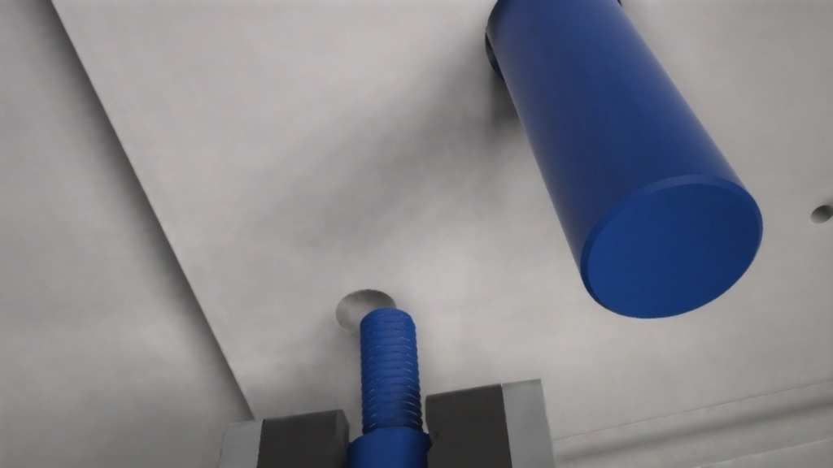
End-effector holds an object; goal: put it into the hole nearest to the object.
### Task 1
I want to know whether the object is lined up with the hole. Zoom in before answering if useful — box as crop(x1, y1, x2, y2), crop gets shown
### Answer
crop(250, 188, 530, 468)
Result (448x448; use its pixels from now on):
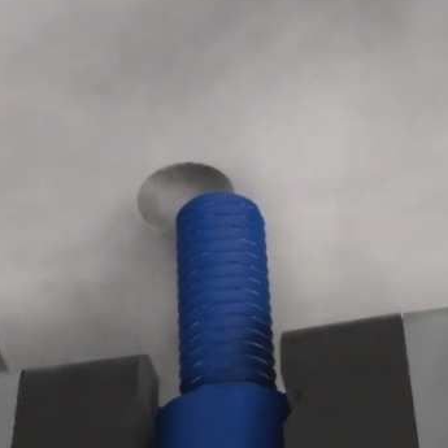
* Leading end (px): [219, 219]
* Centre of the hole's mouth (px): [185, 200]
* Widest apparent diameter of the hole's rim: 96 px
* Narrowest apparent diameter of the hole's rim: 69 px
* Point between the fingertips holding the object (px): [231, 375]
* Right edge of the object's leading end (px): [264, 216]
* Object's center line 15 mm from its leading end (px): [227, 366]
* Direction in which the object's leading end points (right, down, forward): [-0.06, -0.74, 0.67]
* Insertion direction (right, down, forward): [-0.11, -0.62, 0.78]
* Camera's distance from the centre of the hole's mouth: 13.3 cm
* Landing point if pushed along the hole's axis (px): [215, 183]
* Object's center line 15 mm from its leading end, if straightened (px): [235, 348]
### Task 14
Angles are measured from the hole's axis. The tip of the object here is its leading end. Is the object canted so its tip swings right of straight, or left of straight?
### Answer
Right
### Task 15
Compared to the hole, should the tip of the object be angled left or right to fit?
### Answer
Left.
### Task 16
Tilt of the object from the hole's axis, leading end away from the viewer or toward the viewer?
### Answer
Toward
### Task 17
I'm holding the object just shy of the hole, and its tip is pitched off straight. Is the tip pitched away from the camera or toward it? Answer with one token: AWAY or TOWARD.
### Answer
TOWARD
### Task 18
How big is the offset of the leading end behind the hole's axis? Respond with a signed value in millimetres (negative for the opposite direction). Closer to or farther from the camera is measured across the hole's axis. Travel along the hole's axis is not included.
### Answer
-1.6
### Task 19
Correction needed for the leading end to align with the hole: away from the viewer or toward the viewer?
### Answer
Away
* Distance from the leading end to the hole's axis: 3.3 mm
